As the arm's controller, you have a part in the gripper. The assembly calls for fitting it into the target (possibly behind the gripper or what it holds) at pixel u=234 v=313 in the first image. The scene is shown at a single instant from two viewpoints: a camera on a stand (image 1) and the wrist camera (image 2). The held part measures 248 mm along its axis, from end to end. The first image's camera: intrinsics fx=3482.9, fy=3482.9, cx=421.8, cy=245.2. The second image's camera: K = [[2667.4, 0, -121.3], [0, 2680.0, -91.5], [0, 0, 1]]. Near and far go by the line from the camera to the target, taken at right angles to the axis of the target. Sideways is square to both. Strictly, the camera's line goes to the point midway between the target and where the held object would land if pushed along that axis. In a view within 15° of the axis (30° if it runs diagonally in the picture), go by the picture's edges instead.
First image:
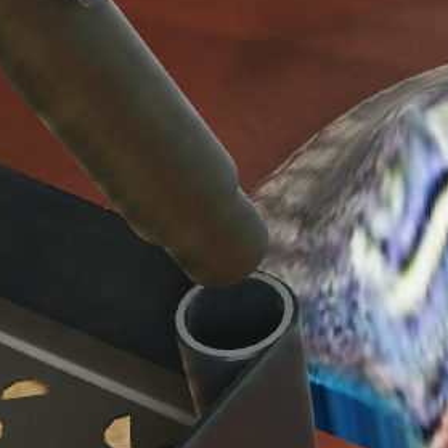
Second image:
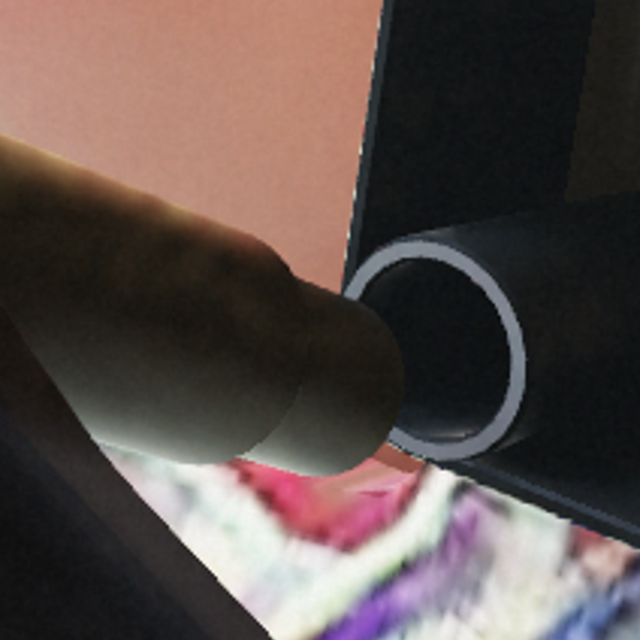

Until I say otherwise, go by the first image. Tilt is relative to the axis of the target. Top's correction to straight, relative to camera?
16° away from the camera.
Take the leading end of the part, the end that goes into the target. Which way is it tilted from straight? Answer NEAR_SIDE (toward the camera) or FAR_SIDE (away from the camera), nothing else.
FAR_SIDE
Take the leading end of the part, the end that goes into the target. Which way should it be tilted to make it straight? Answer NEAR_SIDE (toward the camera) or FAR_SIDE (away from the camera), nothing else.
NEAR_SIDE
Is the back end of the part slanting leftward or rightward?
It slants leftward.
